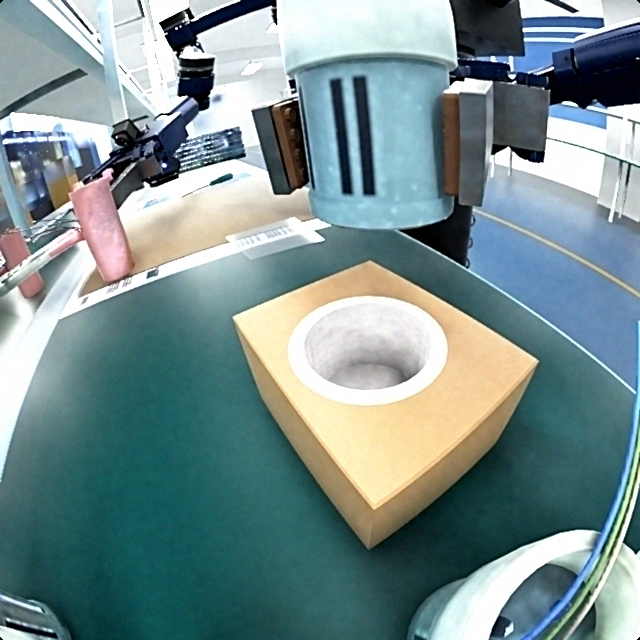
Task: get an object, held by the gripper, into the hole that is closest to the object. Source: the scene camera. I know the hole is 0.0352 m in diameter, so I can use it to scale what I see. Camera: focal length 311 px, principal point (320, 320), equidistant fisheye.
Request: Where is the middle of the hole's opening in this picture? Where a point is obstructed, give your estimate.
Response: (367, 340)

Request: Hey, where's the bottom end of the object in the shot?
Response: (381, 205)

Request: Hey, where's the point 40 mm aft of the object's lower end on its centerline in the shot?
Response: (367, 37)

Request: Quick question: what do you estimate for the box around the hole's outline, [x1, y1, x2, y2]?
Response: [303, 303, 432, 391]

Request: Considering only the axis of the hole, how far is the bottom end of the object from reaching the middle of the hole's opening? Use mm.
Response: 33.9 mm

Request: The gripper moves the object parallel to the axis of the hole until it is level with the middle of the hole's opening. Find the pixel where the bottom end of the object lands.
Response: (382, 319)

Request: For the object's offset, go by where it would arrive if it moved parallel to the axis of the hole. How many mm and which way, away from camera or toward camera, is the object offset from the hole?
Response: 9.3 mm away from the camera.

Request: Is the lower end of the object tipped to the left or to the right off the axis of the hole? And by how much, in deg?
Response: 0°

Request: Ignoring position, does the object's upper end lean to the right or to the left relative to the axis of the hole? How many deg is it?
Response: 0°
